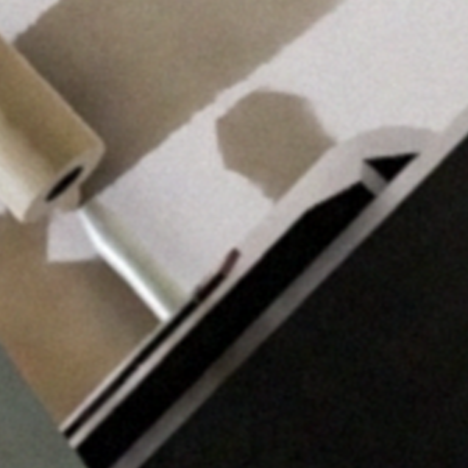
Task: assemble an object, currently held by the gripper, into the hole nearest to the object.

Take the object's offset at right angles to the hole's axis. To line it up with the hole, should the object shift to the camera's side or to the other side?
the camera's side

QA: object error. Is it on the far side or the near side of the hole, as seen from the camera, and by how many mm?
Far side, 7.2 mm

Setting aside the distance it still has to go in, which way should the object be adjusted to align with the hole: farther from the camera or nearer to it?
Nearer
